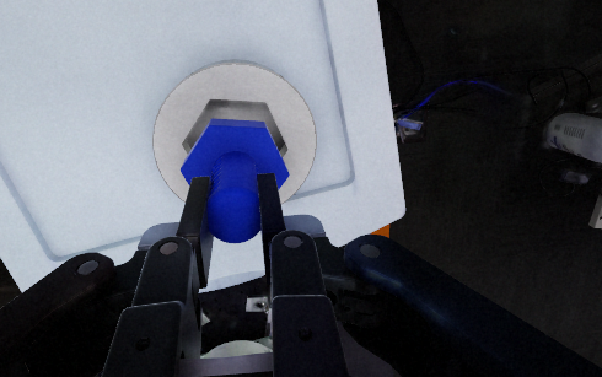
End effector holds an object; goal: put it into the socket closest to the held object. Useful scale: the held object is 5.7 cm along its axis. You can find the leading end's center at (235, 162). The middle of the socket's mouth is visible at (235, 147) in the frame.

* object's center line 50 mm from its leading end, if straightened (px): (235, 213)
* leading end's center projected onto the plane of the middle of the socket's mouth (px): (235, 154)
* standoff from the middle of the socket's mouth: 11.3 mm
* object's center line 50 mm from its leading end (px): (235, 211)
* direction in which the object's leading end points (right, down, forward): [-0.04, -0.30, 0.95]
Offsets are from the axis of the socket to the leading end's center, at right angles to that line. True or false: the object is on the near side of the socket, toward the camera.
False
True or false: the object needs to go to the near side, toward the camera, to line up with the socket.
True
